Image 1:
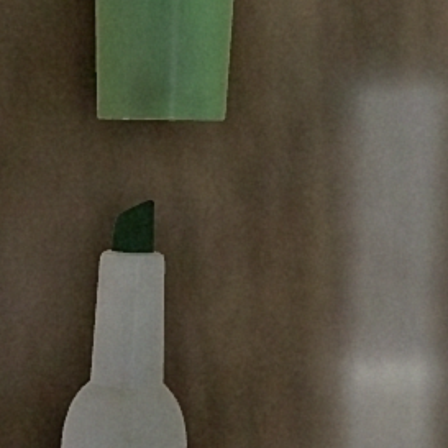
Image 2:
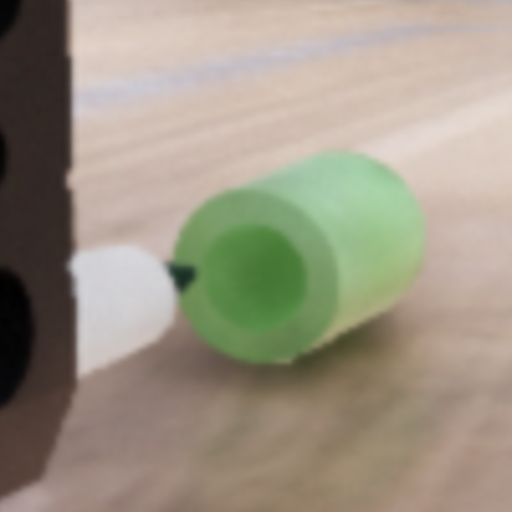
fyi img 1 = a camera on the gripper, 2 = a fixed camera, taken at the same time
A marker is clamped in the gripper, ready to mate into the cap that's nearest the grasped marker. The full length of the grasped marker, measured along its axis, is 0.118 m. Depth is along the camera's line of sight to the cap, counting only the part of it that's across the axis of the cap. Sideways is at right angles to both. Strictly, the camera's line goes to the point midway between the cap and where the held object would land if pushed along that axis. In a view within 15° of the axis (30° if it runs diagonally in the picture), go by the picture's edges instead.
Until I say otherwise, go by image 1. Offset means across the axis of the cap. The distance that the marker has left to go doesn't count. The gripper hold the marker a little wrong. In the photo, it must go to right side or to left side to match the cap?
Right side
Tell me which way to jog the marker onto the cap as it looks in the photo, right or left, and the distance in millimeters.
Right, 2.1 millimeters
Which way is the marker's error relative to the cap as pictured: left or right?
Left
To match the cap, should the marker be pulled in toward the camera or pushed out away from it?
Pushed out
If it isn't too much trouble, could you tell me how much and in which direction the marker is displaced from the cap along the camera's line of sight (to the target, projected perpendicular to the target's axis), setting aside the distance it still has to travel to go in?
1.8 mm toward the camera
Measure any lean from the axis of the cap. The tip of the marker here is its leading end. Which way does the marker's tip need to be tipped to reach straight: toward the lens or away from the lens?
Toward the lens, by 3°.
